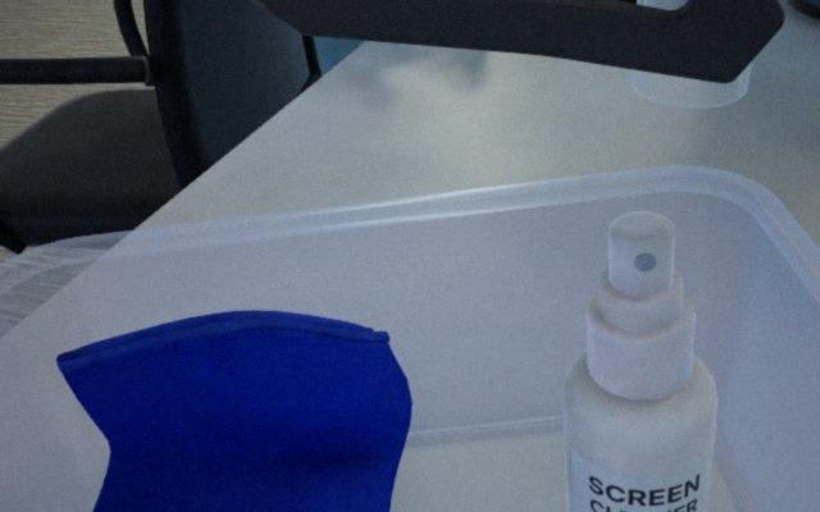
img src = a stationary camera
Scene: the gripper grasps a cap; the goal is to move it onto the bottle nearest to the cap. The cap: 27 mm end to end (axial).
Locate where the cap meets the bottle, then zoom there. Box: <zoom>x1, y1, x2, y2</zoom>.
<zoom>500, 0, 790, 290</zoom>
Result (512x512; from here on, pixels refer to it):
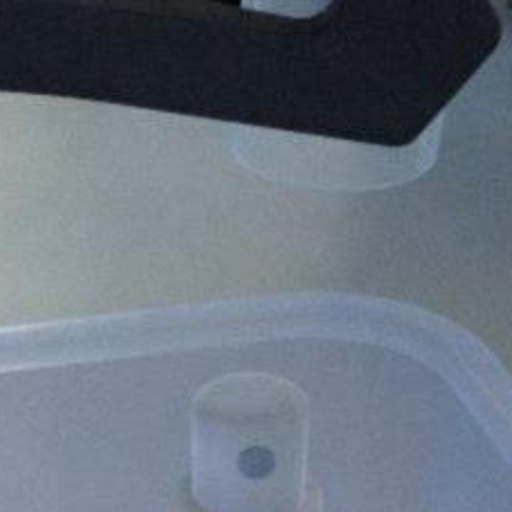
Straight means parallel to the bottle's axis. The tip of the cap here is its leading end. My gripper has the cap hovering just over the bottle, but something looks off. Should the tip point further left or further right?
Further right.
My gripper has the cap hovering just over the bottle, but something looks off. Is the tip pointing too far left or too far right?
Too far left.
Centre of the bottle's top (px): (250, 396)
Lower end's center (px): (330, 153)
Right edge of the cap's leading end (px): (436, 157)
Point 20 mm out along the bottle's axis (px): (253, 244)
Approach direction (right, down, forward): [0.12, 0.84, 0.53]
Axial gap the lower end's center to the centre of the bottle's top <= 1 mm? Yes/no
No
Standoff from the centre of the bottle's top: 30.6 mm
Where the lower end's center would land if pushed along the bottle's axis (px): (319, 396)
